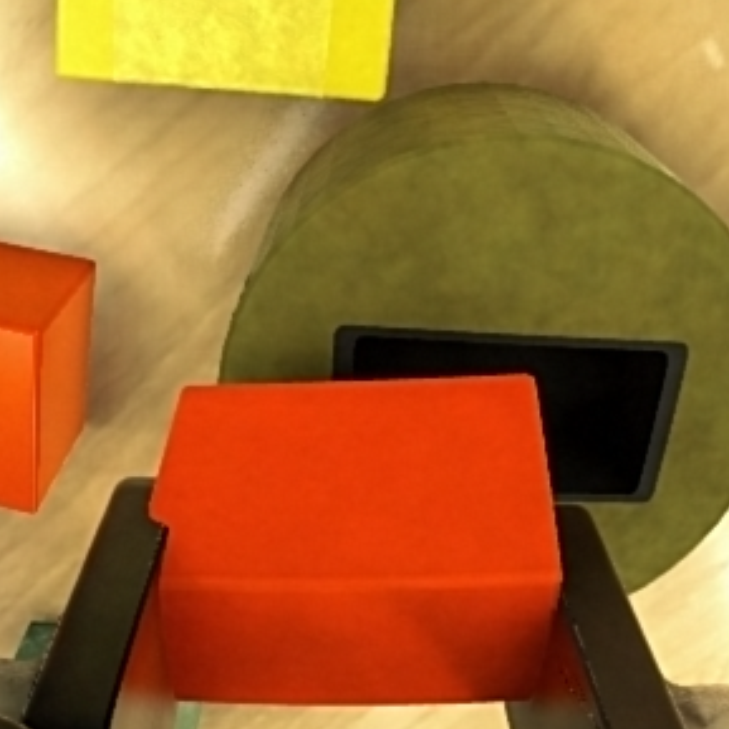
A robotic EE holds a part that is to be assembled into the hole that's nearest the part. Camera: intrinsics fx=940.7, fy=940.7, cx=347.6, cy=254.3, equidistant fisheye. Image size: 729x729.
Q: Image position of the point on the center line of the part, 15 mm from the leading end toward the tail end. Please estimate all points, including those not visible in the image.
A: (356, 548)
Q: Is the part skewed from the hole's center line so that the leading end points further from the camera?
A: No
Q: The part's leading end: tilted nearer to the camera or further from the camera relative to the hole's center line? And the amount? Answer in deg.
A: Nearer, 16.9°
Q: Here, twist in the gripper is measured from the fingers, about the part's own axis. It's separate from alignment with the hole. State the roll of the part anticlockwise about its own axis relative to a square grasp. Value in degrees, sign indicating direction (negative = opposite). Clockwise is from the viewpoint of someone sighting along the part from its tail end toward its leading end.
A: 8.6
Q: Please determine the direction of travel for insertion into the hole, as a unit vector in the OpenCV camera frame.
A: [0.04, -0.33, 0.94]
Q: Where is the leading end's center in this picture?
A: (361, 437)
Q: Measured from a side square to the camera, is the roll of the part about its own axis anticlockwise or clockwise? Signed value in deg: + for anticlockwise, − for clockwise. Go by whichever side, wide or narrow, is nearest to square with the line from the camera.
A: 6.2
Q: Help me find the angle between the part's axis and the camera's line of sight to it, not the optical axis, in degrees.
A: 47.6°
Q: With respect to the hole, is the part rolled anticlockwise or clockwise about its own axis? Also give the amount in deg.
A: Anticlockwise, 7.2°
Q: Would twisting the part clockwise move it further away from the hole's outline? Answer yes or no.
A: No
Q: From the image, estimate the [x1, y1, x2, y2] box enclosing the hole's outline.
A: [345, 335, 670, 494]
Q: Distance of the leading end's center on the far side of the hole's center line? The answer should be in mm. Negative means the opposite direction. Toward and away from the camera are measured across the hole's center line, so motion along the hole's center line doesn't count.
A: -7
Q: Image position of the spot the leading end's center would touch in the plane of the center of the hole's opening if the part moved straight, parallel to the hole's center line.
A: (363, 388)
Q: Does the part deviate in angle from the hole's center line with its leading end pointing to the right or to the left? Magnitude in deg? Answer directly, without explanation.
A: Right, 2.6°
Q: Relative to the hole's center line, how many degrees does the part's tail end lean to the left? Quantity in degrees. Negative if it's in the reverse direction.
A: 2.6
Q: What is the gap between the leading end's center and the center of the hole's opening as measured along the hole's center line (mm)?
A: 12 mm
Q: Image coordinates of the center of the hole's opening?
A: (506, 421)
